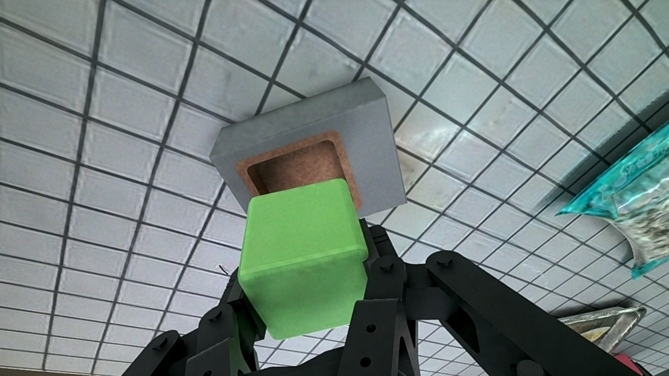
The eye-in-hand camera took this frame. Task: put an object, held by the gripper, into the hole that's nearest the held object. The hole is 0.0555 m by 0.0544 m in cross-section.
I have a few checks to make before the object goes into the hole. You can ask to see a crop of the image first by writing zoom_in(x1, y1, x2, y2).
zoom_in(120, 40, 440, 360)
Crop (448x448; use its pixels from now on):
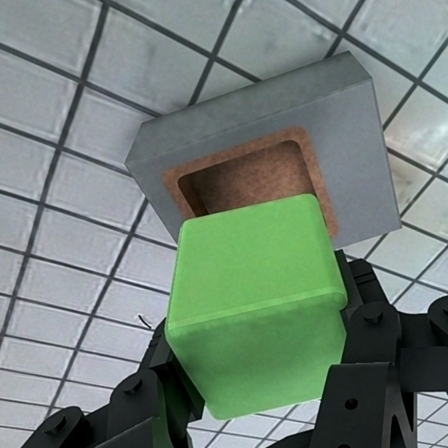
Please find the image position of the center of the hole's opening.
[256, 206]
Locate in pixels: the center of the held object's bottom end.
[262, 252]
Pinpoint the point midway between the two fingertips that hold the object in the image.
[268, 301]
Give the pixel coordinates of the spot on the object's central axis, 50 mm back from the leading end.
[272, 365]
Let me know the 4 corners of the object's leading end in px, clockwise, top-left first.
[181, 219], [313, 189], [330, 280], [218, 305]
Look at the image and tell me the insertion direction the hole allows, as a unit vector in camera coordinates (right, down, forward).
[-0.13, -0.57, 0.81]
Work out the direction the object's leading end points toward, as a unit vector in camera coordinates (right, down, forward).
[-0.14, -0.57, 0.81]
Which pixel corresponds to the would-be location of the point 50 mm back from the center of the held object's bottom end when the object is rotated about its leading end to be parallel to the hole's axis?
[271, 365]
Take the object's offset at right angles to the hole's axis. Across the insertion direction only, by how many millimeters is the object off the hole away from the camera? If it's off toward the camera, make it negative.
-2.5 mm
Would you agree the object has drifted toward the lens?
Yes
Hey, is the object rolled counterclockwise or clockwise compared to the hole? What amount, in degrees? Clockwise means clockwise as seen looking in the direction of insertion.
Clockwise, 7°
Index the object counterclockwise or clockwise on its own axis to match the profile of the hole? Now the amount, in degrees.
Counterclockwise, 7°
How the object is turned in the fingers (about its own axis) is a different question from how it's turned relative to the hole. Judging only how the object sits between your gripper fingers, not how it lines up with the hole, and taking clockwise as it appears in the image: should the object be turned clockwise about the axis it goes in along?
No
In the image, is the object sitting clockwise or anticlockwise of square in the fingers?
clockwise
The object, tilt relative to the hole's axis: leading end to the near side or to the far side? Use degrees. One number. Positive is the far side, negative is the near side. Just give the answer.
0
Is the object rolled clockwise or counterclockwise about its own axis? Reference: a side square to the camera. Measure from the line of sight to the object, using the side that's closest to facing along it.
Counterclockwise
